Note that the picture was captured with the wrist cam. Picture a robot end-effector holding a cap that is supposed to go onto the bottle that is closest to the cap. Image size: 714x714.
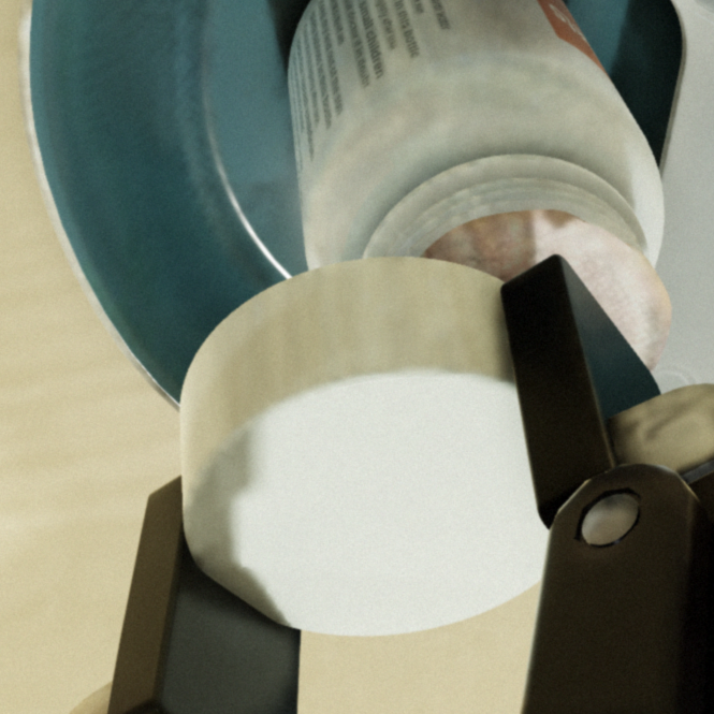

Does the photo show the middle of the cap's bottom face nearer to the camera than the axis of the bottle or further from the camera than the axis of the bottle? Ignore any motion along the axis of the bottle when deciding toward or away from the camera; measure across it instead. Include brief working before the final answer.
Leading end at [374, 405], bottle at [519, 339]
Gap along the axis ≈ 14.3 mm
Pushed straight on, it lands at [363, 334]
Its miss has a component of 41.0 px nearer to the camera
Scale that way ≈ 6.62 px/mm
Offset = 41.0 / 6.62 = 6.2 mm
So: nearer
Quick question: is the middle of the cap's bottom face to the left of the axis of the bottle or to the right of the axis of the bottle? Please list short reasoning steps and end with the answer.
Leading end at [374, 405], bottle at [519, 339]
Gap along the axis ≈ 14.3 mm
Pushed straight on, it lands at [363, 334]
Its miss has a component of 150.7 px to the left
Scale that way ≈ 8.15 px/mm
Offset = 150.7 / 8.15 = 18.5 mm
So: left
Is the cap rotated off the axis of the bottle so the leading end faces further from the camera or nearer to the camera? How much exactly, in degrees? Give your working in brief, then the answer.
If it were straight, the cap would be seen about 38° from end-on
It's seen about 47° from end-on
Its rear end leans 47 - 38 = 9° further from the camera, so its leading end points nearer to the camera
So: 9° nearer
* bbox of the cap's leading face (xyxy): [180, 254, 567, 527]
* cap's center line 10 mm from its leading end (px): [385, 471]
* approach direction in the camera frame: [-0.06, -0.59, 0.80]
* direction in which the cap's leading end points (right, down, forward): [-0.09, -0.71, 0.70]
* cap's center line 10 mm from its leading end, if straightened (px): [383, 461]
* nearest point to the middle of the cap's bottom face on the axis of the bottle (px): [542, 409]
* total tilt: 9°
